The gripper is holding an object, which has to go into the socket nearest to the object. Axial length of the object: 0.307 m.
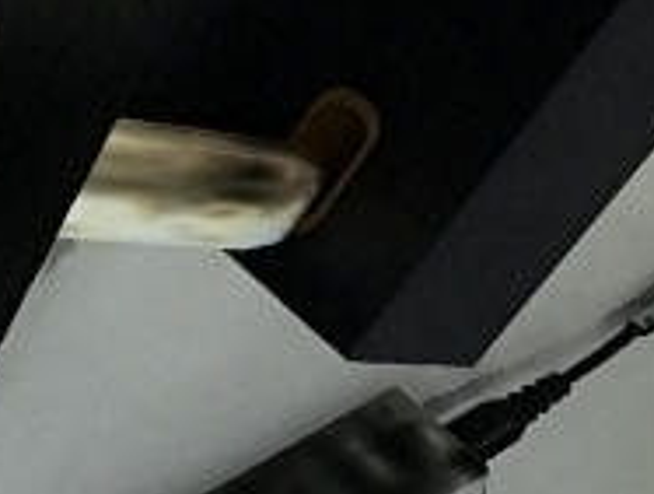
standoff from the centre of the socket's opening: 1.0 mm
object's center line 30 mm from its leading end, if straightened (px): (168, 183)
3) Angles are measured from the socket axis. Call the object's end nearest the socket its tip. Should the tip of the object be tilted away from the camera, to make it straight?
No
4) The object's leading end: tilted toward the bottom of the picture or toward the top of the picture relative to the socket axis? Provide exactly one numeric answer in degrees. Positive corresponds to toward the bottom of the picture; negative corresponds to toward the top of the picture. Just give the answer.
-0.2
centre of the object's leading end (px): (292, 198)
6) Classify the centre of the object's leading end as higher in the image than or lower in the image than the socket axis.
lower
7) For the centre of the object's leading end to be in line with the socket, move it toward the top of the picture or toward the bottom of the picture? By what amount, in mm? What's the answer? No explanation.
up, 6.7 mm
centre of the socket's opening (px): (316, 161)
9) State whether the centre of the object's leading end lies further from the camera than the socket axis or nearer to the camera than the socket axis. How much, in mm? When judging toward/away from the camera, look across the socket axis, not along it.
further, 2.5 mm
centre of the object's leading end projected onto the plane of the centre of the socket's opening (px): (296, 199)
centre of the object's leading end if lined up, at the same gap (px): (312, 160)
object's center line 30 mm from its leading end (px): (177, 185)
